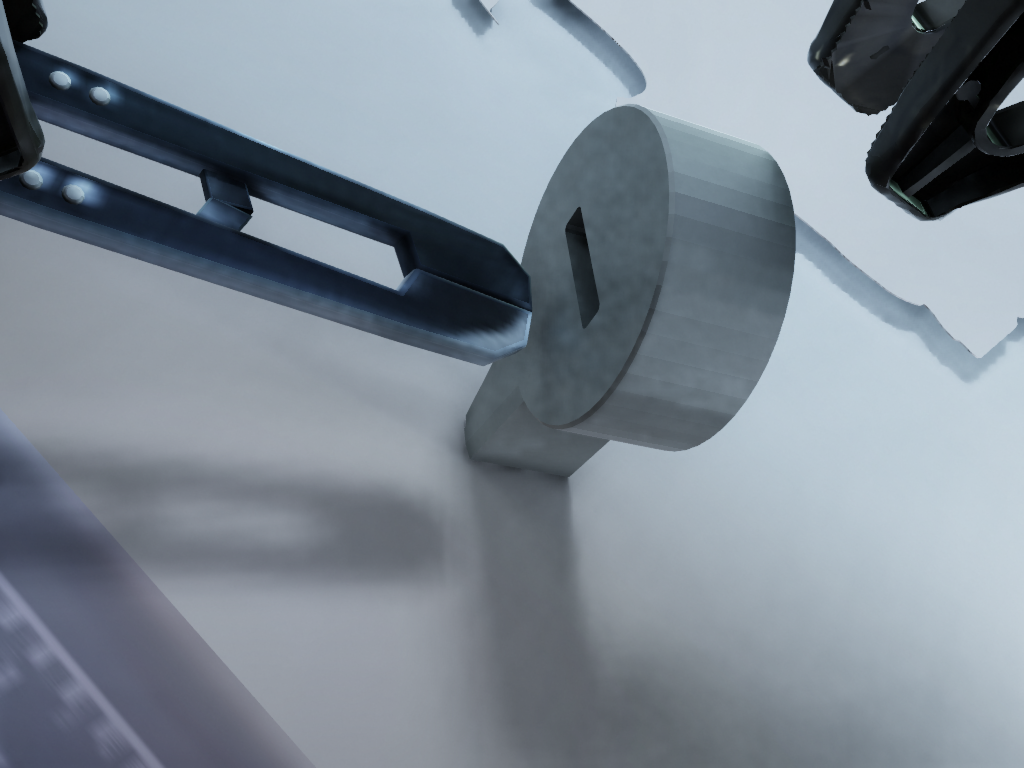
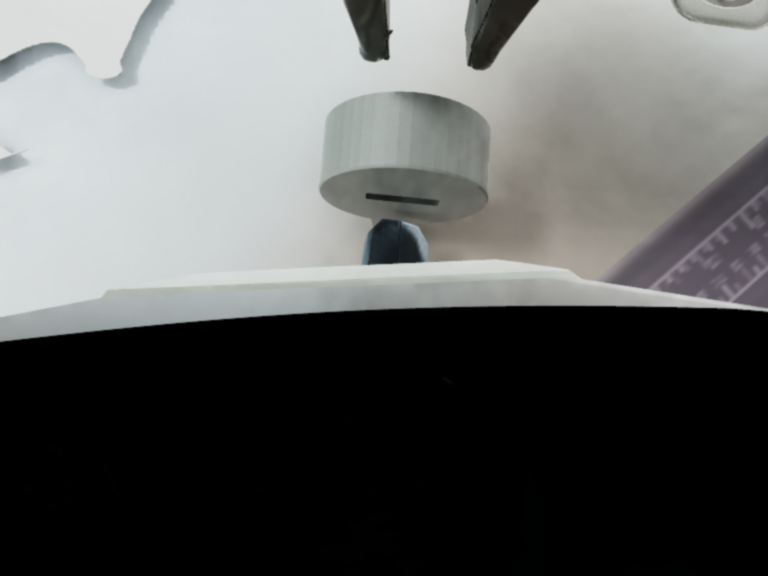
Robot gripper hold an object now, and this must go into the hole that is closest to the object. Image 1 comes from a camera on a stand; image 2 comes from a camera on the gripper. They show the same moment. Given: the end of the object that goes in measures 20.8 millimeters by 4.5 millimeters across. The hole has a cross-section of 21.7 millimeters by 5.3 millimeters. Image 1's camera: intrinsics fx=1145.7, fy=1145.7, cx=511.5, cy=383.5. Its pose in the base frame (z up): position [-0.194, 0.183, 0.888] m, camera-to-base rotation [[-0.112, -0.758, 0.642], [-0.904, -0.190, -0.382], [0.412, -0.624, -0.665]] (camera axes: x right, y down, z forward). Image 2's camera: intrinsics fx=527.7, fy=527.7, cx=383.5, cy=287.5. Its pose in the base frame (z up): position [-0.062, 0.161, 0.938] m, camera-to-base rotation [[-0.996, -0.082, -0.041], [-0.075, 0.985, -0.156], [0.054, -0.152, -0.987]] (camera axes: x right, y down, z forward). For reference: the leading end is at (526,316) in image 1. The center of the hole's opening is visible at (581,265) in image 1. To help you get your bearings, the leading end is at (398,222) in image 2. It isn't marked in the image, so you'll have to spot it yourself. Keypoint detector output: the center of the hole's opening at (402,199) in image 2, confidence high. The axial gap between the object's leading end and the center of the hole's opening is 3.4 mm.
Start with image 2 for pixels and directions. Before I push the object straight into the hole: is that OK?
No. Tilt the object's rear end 8° further from the camera, pivoting on its leading end. Roll it 15° anticlockwise, as seen from its rear end. Move the object 0.7 mm to the right and 12.4 mm nearer to the camera. Then guide it straight in.
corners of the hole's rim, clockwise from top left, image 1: (579,203), (600,308), (583,331), (564,227)
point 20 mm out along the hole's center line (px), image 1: (458,233)
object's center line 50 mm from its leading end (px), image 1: (218,204)
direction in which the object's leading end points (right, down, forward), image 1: [0.84, 0.28, 0.47]
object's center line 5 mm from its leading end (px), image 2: (397,237)
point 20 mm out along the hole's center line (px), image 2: (397,266)
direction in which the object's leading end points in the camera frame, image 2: [0.07, -0.95, 0.29]
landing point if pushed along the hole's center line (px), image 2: (399,212)
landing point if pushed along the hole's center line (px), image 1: (545,321)
